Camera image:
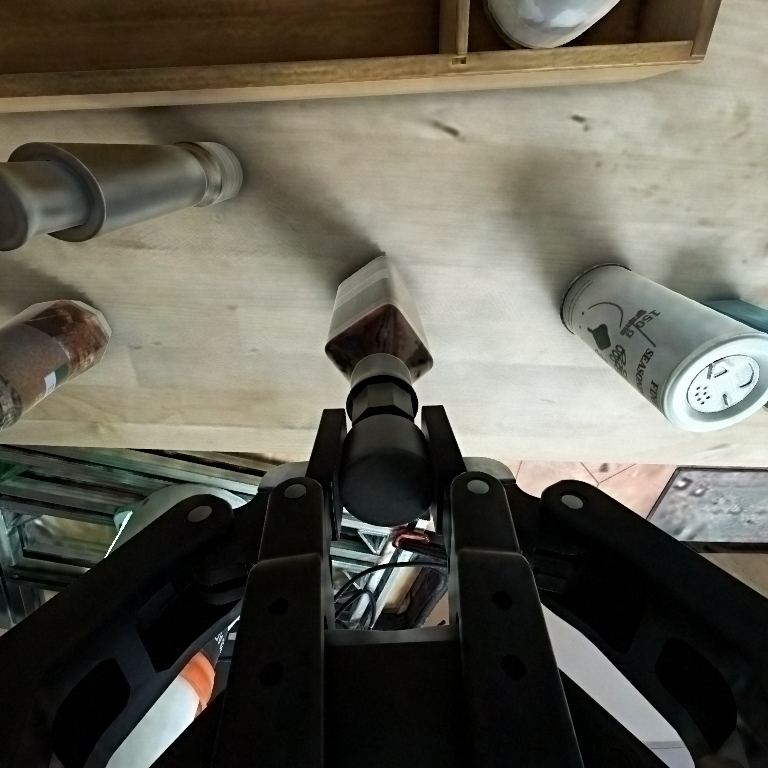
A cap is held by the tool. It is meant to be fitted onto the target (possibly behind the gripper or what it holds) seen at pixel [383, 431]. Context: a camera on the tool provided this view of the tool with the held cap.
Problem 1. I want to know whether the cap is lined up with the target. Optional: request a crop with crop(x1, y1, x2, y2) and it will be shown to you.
crop(300, 390, 460, 550)
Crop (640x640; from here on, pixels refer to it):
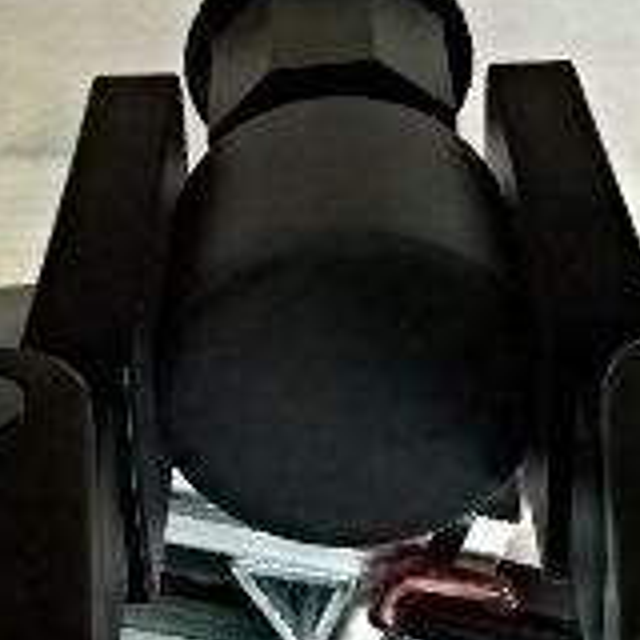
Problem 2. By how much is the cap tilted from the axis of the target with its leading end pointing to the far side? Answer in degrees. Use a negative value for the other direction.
5
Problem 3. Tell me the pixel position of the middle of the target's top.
x=335, y=166
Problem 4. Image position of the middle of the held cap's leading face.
x=341, y=245
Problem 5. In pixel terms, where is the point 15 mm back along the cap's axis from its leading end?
x=346, y=373
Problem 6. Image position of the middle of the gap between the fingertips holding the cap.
x=341, y=172
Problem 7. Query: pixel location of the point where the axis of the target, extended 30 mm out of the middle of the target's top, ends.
x=348, y=445
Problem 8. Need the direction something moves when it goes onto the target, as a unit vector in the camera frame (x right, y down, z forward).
[-0.03, -0.52, 0.86]
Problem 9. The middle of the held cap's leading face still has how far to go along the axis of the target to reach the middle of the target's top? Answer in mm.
10.1 mm
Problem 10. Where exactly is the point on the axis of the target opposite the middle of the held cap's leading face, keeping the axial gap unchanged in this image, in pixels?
x=339, y=246
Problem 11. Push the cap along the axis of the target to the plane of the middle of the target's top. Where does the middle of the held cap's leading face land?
x=338, y=164
